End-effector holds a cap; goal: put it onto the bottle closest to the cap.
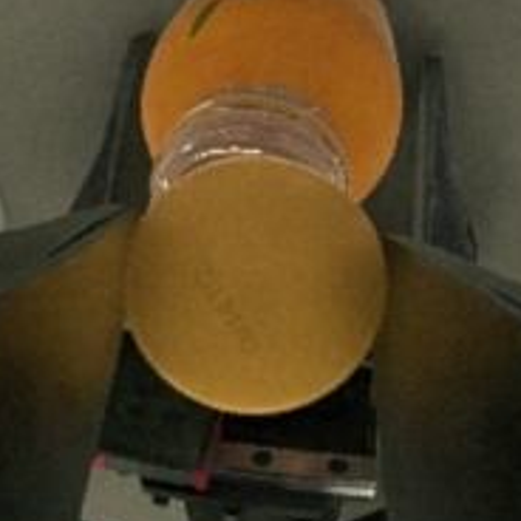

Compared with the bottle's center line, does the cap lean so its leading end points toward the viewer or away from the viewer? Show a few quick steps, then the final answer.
Leading end at (253, 277)
10 mm back along its center line: (255, 290)
If it were straight, that would be at (245, 316)
The difference has a component of 23.1 px toward the viewer
At about 4.96 px/mm, that's 23.1 / 4.96 = 4.7 mm
Its rear end leans asin(4.7 / 10) = 28° that way, so its leading end points away from the viewer
=> away
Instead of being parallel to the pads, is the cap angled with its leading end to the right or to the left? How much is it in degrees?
0°
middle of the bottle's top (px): (241, 231)
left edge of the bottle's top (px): (148, 209)
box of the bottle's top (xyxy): [148, 147, 337, 303]
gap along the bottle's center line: 13.5 mm
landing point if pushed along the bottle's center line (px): (262, 231)
